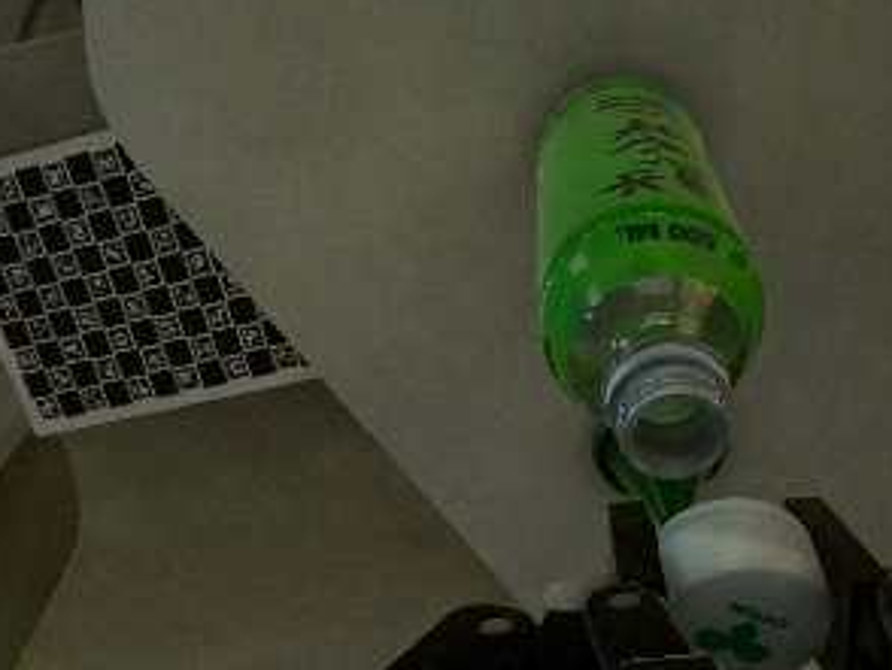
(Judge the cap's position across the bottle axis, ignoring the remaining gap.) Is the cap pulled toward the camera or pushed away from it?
pulled
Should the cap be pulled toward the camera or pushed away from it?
pushed
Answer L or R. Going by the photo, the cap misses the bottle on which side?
R
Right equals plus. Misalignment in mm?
4.5 mm
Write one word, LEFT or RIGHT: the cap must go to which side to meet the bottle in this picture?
LEFT
